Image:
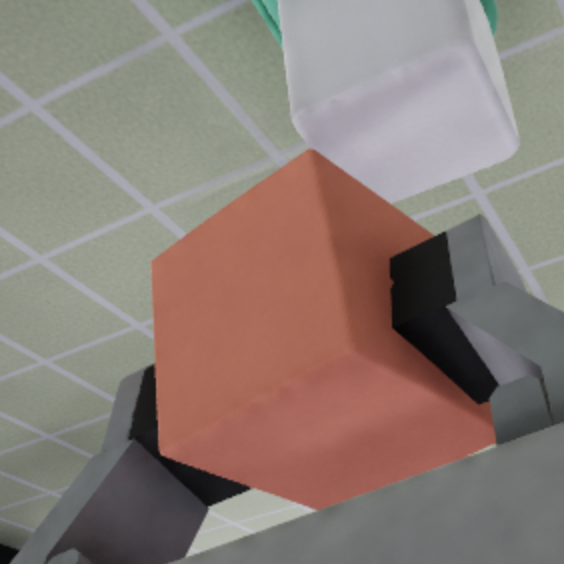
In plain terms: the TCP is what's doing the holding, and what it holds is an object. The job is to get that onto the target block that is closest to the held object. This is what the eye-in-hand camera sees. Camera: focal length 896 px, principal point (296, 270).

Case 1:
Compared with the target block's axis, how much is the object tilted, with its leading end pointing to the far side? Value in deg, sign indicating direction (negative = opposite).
4
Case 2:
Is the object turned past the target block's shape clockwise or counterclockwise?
counterclockwise
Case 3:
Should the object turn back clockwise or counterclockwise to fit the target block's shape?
clockwise
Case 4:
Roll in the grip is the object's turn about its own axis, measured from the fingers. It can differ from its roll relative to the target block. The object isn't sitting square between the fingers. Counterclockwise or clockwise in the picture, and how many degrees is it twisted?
Counterclockwise, 12°
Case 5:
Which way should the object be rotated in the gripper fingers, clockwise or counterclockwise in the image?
Clockwise
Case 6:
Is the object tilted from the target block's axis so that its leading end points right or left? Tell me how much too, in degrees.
1° left
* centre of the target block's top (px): (408, 139)
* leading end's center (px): (305, 255)
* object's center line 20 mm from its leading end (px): (320, 361)
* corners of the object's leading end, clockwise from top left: (147, 263), (310, 140), (457, 247), (301, 342)
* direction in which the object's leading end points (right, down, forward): [-0.10, -0.78, 0.62]
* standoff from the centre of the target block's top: 22.5 mm
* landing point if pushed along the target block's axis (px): (292, 148)
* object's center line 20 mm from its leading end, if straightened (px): (318, 366)
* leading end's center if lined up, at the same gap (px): (431, 243)
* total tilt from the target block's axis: 4°
